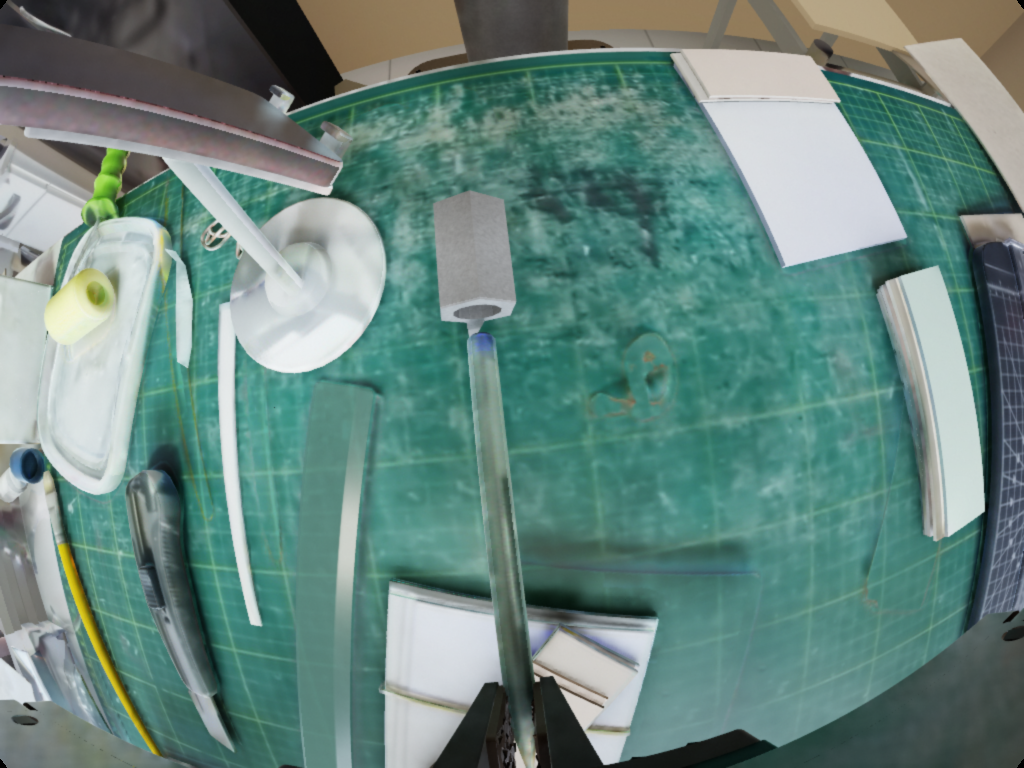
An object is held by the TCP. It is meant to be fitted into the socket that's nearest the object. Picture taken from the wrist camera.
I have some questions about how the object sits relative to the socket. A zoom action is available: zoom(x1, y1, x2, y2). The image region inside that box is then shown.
zoom(420, 290, 560, 430)
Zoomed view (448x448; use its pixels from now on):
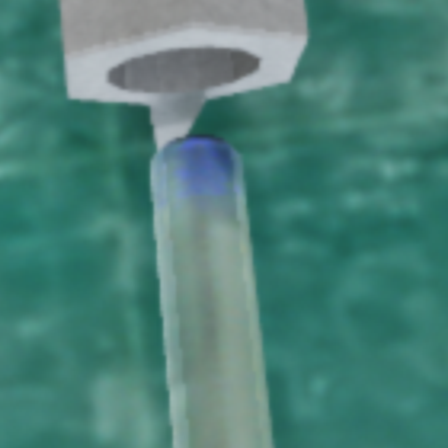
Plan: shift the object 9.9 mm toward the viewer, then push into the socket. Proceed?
No. Swing the object's rear end 14° away from the viewer, pivoting on its leading end. Then make that move, and guide it straight in.
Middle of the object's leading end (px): (194, 151)
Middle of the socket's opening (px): (183, 71)
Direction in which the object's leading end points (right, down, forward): [-0.11, -0.93, 0.35]
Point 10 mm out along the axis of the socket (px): (193, 170)
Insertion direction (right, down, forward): [-0.11, -0.99, 0.12]
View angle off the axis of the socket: 73°
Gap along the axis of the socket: 5.8 mm
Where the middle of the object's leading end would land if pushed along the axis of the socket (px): (189, 97)
